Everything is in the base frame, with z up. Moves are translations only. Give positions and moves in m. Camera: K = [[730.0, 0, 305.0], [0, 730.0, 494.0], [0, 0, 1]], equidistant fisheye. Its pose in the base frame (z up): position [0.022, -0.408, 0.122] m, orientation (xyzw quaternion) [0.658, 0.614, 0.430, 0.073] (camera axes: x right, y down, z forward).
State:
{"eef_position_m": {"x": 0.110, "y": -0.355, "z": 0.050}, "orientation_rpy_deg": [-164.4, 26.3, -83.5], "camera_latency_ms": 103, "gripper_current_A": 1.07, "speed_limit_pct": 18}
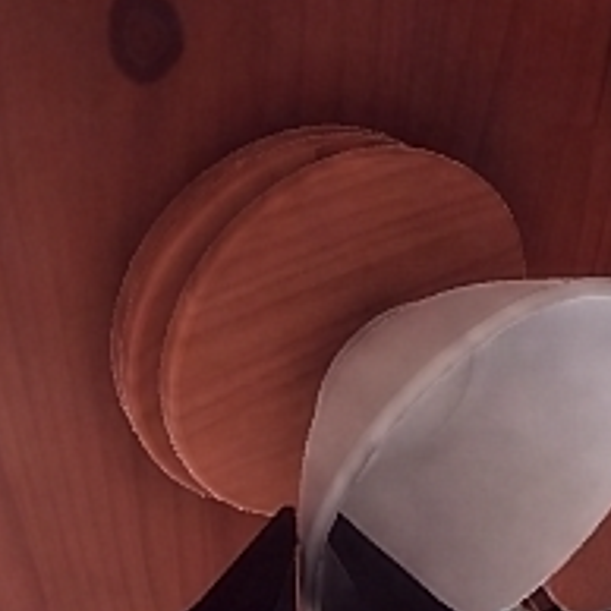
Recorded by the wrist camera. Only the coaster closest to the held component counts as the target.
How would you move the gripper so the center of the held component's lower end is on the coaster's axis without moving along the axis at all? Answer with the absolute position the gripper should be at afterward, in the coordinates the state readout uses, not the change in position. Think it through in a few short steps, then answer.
Now at {"x": 0.110, "y": -0.355, "z": 0.050}
Move by {"x": -0.005, "y": -0.005, "z": 0.000}
x: 0.110 - 0.005 = 0.105
y: -0.355 - 0.005 = -0.360
z: 0.050 + 0.000 = 0.050
Final answer: {"x": 0.105, "y": -0.360, "z": 0.050}
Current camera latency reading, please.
103 ms
